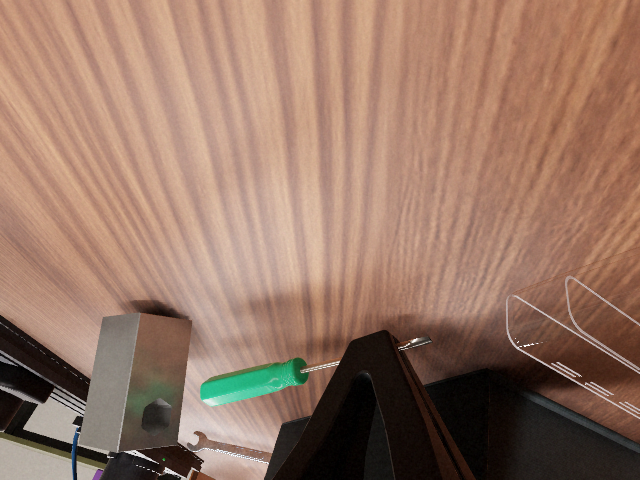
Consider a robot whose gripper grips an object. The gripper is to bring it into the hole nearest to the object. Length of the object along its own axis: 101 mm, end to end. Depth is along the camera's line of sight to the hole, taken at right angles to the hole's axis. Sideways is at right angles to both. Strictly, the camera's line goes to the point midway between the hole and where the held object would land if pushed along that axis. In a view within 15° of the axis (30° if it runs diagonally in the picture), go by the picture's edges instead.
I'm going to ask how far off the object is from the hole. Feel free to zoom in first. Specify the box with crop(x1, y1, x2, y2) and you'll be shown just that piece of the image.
crop(90, 280, 290, 480)
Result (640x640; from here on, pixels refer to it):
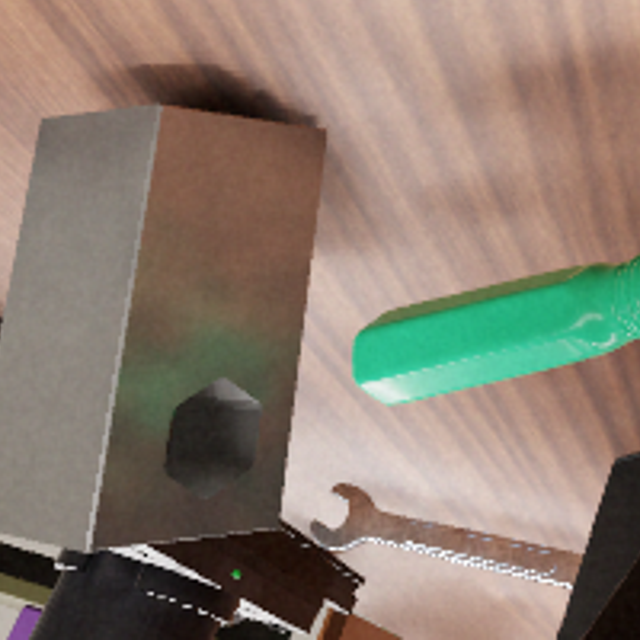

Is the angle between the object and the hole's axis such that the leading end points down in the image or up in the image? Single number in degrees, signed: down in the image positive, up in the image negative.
10

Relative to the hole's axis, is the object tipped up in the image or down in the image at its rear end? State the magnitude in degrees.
up, 10°

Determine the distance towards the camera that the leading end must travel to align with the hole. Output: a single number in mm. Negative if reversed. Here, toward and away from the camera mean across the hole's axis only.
11.7

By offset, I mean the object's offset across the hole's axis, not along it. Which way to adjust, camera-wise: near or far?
Near.

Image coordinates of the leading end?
(375,360)

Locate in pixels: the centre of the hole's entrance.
(214,437)

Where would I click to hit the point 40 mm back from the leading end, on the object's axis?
(602,307)

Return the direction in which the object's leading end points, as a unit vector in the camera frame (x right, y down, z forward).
[-0.79, 0.34, 0.51]

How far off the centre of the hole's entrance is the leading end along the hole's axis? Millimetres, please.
14.0 mm

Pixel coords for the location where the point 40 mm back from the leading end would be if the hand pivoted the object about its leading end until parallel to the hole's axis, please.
(608,374)

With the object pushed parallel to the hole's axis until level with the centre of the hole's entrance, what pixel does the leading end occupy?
(307,356)
